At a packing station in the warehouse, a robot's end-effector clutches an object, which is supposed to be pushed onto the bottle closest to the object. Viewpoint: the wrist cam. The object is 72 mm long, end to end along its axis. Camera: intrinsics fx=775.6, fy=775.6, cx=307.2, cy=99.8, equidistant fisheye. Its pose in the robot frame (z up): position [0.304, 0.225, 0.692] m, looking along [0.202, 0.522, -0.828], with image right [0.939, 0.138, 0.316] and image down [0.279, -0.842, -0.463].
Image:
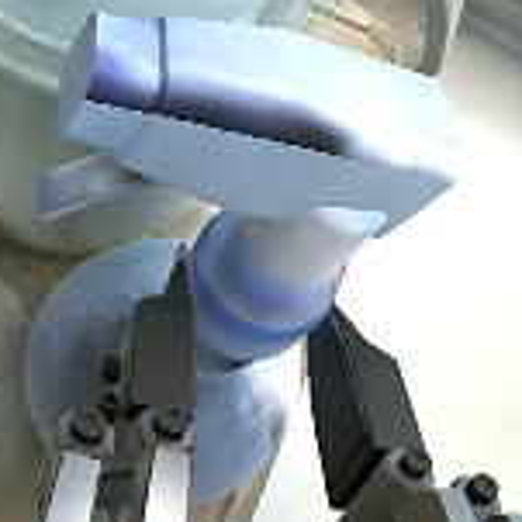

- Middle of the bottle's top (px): [216, 320]
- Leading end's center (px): [244, 294]
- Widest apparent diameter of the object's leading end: 140 px
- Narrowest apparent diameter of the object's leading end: 118 px
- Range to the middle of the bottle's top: 18.2 cm
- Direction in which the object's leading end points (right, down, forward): [-0.40, 0.60, 0.69]

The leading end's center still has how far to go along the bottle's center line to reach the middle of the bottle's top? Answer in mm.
Unclear from this far: probably 3 to 22 mm. A closer look would settle it.
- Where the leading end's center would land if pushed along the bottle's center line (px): [239, 300]
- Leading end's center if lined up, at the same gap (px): [221, 315]

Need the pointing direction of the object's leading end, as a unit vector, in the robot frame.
[-0.07, -0.20, -0.98]

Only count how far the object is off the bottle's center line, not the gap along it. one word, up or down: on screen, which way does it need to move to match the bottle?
down

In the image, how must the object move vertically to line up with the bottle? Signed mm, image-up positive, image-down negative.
-5.3 mm

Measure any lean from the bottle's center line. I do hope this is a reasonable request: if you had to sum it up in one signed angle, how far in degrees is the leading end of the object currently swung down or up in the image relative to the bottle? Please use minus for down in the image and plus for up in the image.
-11°

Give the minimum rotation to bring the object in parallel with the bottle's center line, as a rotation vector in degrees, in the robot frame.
[12, -4, 0]

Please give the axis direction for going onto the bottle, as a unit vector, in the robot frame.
[0.00, 0.00, -1.00]

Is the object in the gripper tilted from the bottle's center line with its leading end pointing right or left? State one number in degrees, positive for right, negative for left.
-6

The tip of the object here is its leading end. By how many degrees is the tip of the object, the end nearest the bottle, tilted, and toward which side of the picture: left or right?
6° to the left

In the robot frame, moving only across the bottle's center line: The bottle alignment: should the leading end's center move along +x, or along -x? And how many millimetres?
-x, 4.3 mm
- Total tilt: 12 degrees
